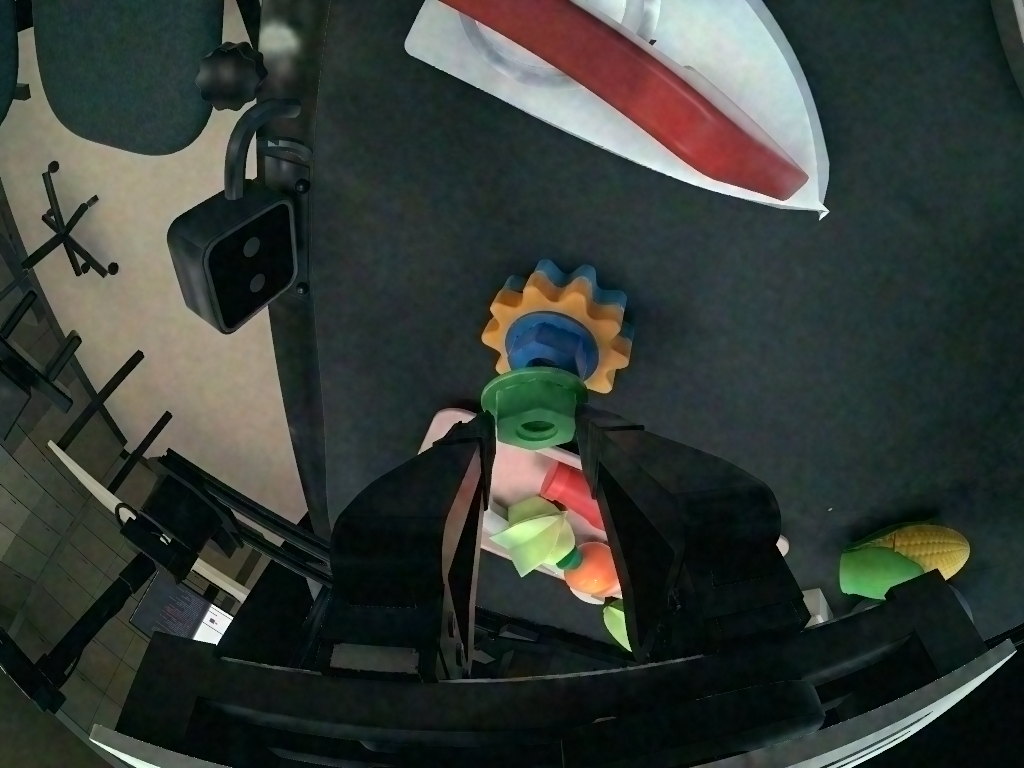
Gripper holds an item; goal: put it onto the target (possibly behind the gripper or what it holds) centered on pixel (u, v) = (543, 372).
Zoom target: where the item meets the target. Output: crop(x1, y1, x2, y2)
crop(460, 270, 630, 440)
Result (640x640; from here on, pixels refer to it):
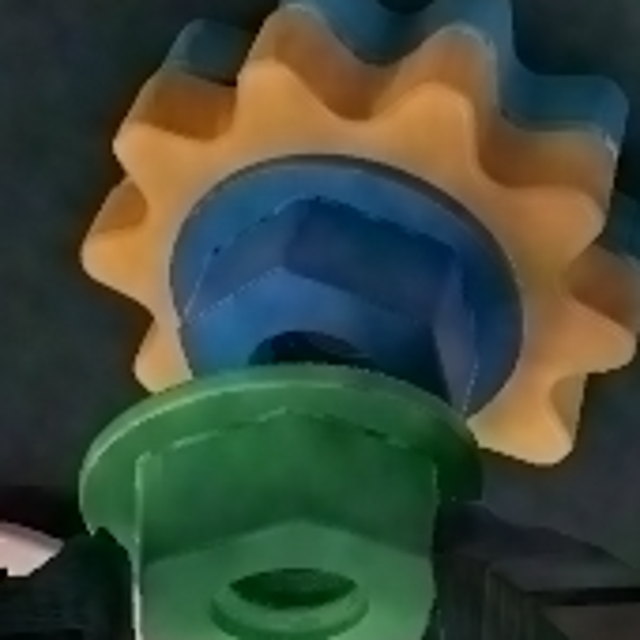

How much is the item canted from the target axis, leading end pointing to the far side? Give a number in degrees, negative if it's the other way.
-6

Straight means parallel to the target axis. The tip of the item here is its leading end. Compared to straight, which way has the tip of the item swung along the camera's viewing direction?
Toward the camera

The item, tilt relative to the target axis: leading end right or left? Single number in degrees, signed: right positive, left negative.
-20

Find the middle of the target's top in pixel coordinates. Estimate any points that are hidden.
x=316, y=387

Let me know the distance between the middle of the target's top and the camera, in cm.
16.0 cm

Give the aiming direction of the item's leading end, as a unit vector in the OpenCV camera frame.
[-0.02, -0.82, 0.56]

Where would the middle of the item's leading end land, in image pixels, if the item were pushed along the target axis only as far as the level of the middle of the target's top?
x=316, y=384

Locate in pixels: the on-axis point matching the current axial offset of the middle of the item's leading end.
x=281, y=482

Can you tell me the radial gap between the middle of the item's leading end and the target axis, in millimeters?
0.4 mm
